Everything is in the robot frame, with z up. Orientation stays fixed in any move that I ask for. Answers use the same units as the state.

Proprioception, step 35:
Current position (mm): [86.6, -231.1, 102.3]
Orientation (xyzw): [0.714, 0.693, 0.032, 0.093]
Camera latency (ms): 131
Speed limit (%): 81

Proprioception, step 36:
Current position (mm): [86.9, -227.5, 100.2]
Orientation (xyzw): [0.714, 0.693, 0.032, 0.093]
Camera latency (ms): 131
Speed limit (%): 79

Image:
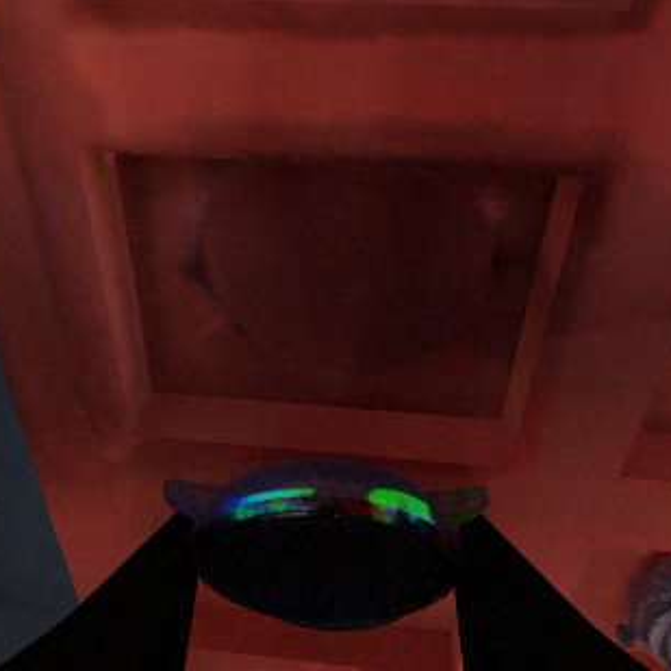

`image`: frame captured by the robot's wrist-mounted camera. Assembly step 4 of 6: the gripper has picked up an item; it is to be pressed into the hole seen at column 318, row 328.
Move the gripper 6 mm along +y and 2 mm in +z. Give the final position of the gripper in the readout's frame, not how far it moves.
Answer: [86.9, -221.5, 102.2]
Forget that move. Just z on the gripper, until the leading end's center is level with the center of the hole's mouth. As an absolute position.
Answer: [86.9, -227.5, 89.4]
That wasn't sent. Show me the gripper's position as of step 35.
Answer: [86.6, -231.1, 102.3]
